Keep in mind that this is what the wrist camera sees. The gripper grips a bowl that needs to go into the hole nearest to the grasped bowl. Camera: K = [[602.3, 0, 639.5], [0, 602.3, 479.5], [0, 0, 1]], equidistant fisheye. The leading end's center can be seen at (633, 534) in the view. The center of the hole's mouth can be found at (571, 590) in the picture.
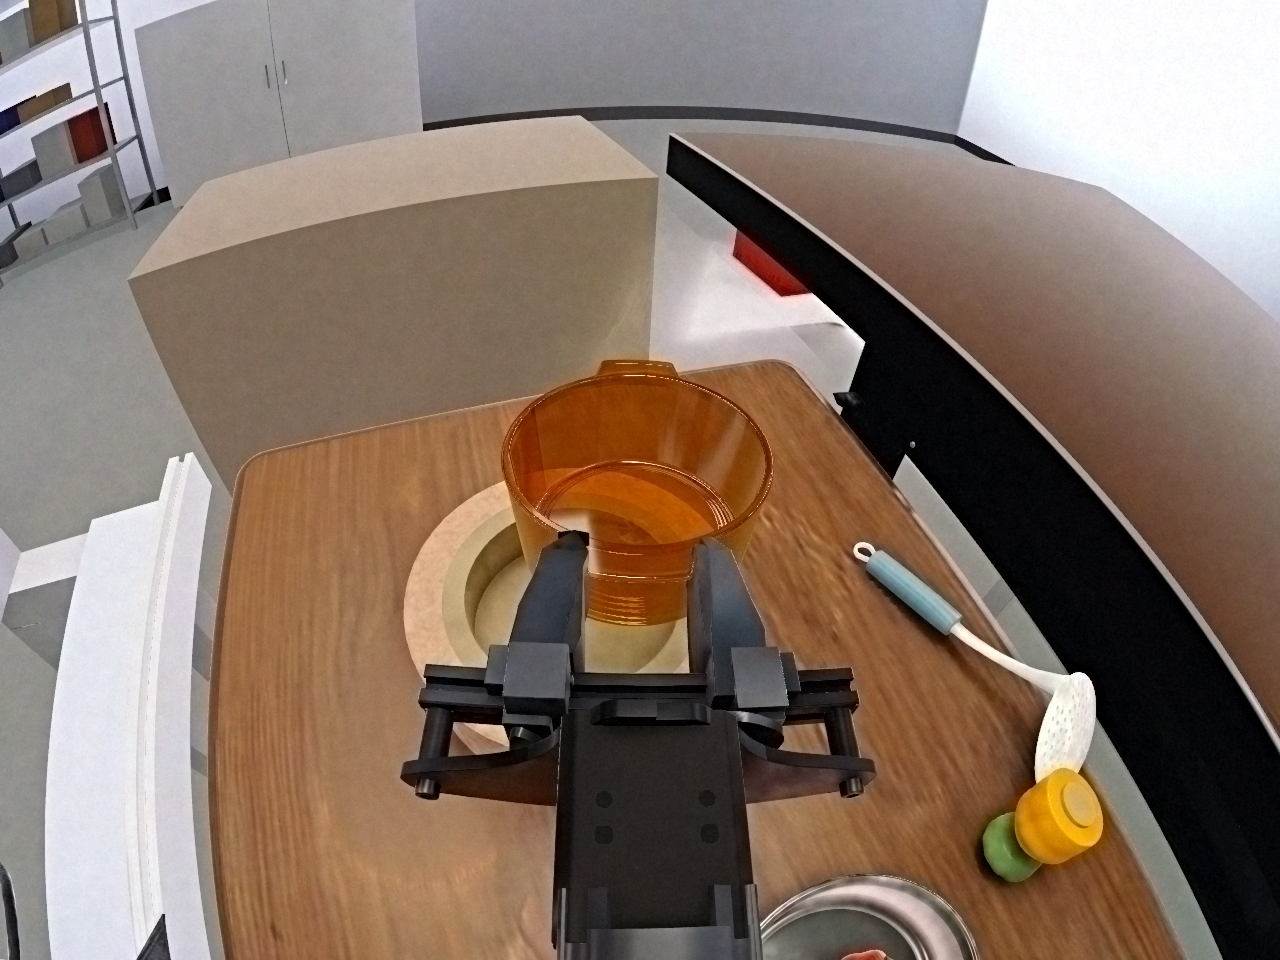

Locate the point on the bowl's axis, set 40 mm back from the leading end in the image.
(638, 447)

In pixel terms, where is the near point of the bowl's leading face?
(636, 628)

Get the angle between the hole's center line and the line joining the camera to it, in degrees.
33 deg

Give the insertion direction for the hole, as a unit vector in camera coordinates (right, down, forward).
[-0.06, 0.69, 0.73]

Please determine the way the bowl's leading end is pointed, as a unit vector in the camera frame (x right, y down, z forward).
[-0.05, 0.73, 0.68]

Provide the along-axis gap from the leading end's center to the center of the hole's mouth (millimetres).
27.1 mm

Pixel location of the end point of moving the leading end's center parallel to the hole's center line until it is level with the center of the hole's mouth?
(629, 577)

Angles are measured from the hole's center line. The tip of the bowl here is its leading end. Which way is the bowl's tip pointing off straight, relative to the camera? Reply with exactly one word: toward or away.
toward

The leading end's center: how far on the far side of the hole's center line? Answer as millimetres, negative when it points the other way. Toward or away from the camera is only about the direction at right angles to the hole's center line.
6.3

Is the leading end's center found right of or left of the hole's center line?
right

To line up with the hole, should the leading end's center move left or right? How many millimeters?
left, 22.2 mm

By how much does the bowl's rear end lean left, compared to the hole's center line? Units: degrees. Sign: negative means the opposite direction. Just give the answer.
1

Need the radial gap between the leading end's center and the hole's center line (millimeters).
23.1 mm
